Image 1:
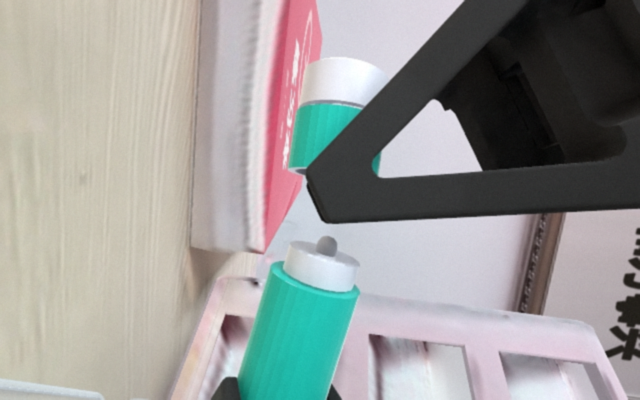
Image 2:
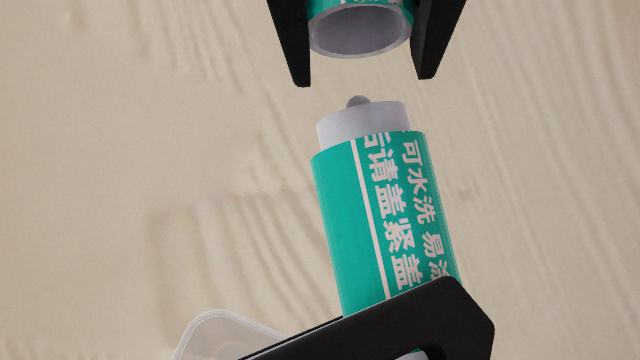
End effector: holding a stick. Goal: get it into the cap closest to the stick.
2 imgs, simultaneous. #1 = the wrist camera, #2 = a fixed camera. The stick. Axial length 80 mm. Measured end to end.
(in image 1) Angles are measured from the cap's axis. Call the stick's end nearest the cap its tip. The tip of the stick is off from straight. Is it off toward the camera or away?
toward
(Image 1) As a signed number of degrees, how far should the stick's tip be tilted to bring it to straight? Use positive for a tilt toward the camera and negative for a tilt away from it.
-7°
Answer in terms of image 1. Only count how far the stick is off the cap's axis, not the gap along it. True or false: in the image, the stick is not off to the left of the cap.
True
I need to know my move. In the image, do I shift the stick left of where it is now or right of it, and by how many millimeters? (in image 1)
Left of it, 1.6 mm
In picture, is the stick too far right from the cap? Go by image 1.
Yes
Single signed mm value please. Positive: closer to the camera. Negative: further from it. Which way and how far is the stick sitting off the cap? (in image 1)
2.2
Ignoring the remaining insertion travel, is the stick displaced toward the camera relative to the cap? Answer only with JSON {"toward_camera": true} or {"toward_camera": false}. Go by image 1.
{"toward_camera": true}
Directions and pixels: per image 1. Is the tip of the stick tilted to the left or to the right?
The tip is tilted to the right.
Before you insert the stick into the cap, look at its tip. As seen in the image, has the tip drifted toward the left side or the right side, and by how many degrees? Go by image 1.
The right side, 9 degrees
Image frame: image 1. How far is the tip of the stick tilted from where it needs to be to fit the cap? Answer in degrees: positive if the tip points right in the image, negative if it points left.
+9°
